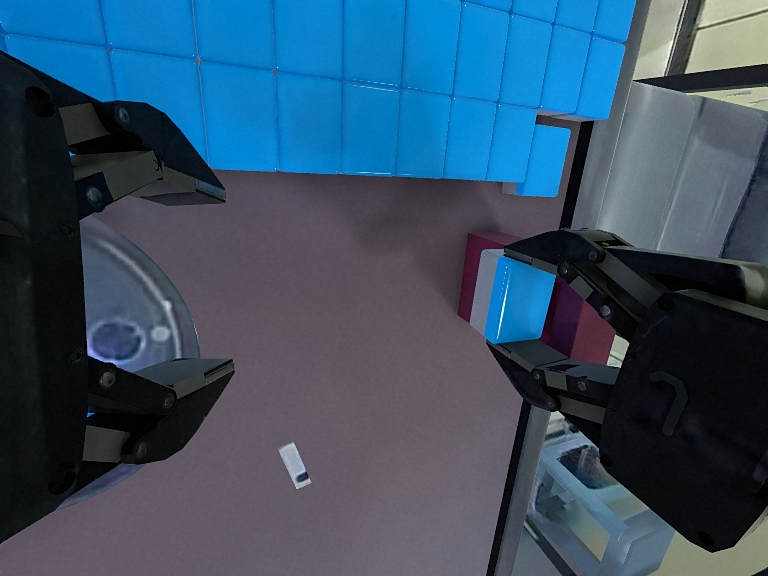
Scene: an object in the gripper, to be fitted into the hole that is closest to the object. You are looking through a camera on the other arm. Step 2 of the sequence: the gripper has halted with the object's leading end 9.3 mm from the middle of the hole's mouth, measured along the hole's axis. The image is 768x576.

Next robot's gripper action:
Swing the object's tail end 2° down in the image and 3° towards the camera, pivoting on its leading end. Shift the object 13.7 mm down in the image and 12.1 mm away from the camera. Then push it straight in.
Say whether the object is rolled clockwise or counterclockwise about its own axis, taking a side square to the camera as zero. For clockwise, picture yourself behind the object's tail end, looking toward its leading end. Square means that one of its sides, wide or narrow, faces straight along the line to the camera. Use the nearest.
Clockwise
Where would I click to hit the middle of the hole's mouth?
[536, 314]
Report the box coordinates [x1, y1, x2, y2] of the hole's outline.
[514, 270, 561, 359]
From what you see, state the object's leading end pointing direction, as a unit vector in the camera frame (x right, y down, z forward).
[0.95, -0.05, 0.32]
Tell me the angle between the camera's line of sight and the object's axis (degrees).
49°
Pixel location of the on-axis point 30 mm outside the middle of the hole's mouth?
[499, 319]
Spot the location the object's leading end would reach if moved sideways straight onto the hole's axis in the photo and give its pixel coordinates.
[525, 315]
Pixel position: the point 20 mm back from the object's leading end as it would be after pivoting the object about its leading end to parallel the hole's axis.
[510, 295]
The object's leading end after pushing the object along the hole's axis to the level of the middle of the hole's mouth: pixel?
[546, 291]
